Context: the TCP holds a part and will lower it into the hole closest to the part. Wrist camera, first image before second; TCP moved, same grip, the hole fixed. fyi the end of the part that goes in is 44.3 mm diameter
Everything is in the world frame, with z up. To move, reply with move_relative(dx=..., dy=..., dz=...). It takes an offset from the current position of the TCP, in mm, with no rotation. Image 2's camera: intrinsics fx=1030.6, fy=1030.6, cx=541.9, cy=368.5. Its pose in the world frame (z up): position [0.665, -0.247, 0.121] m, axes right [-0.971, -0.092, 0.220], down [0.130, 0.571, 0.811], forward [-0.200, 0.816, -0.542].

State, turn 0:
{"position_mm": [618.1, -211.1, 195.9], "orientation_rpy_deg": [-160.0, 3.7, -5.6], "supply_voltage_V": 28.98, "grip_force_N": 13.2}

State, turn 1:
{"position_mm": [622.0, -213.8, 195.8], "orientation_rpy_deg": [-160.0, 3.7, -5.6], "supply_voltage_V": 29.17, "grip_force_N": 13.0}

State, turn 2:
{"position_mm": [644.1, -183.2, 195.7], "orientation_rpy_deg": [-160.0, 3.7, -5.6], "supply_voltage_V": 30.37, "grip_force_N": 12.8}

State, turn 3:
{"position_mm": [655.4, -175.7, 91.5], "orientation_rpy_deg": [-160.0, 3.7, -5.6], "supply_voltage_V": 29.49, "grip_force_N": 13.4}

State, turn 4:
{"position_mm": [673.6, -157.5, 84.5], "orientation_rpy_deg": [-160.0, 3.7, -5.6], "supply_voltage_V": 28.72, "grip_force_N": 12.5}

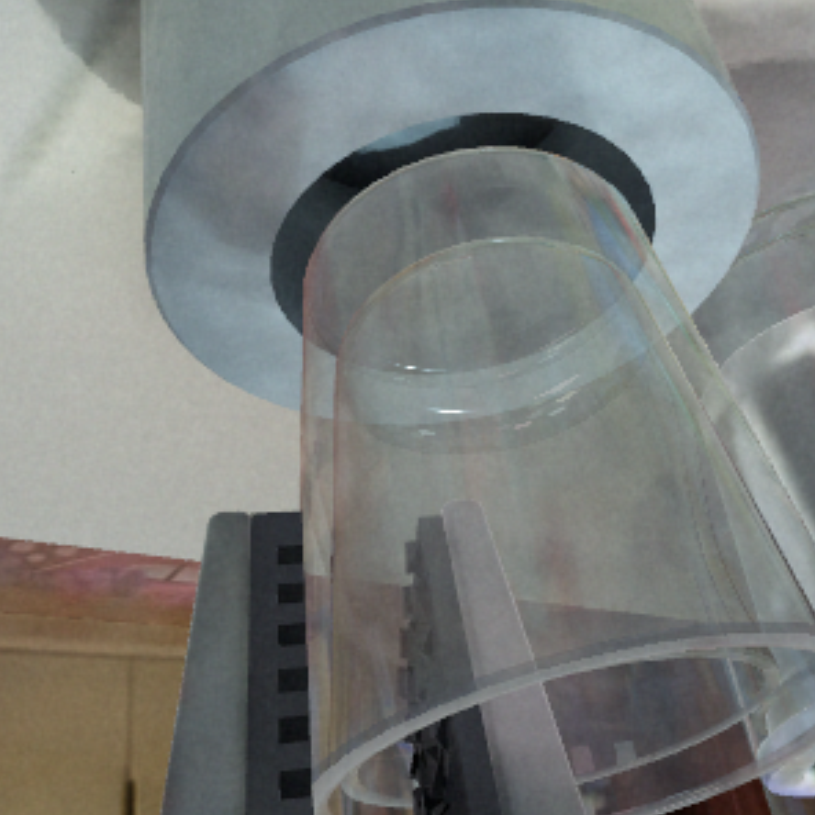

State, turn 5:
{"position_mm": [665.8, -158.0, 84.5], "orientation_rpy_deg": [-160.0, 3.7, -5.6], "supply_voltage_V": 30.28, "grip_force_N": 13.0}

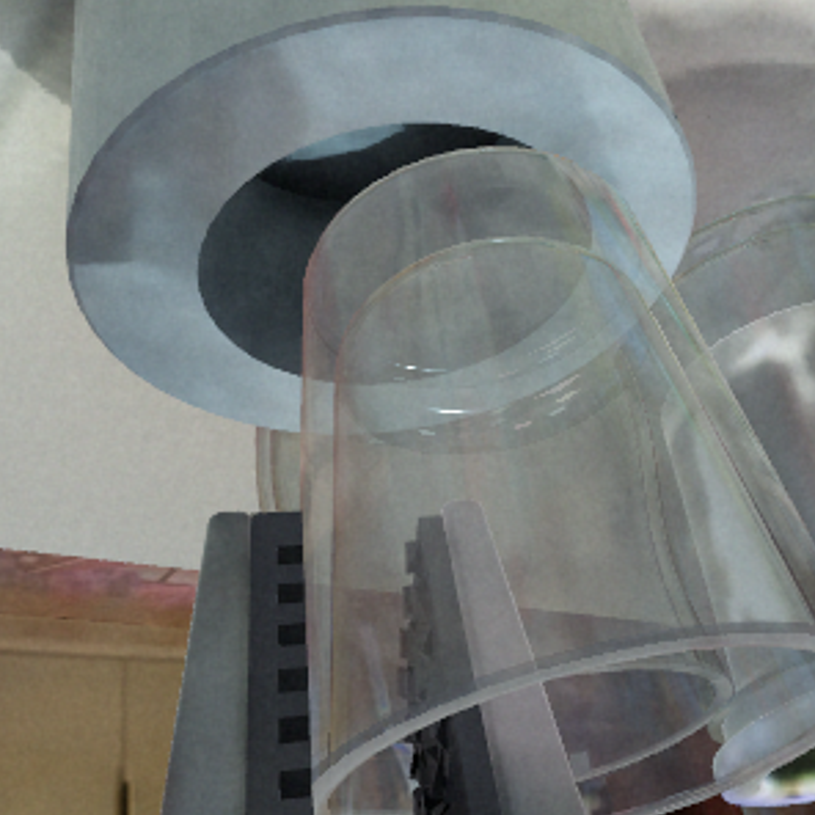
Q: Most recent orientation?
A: [-160.0, 3.7, -5.6]

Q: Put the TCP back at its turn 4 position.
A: move_relative(dx=7.8, dy=0.5, dz=0.0)
